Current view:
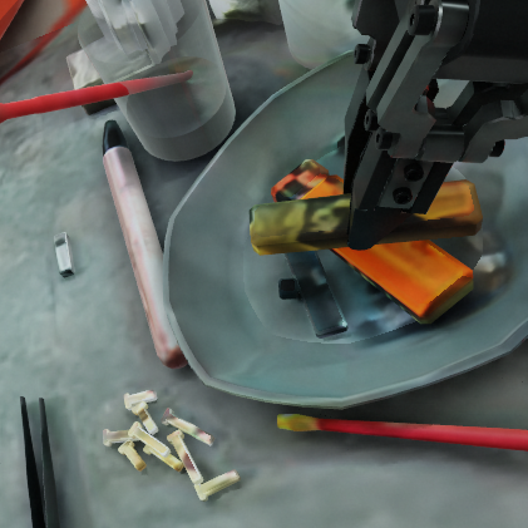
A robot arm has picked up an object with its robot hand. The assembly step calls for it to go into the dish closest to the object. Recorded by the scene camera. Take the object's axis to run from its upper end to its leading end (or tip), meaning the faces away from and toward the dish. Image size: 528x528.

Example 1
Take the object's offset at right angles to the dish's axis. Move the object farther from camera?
Yes

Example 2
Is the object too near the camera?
Yes

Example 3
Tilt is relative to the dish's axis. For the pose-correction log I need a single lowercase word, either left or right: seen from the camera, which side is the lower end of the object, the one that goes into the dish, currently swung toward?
left

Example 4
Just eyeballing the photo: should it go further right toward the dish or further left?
It should go further left.

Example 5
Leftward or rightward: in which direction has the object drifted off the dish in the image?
Rightward

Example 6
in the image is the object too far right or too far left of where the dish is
too far right
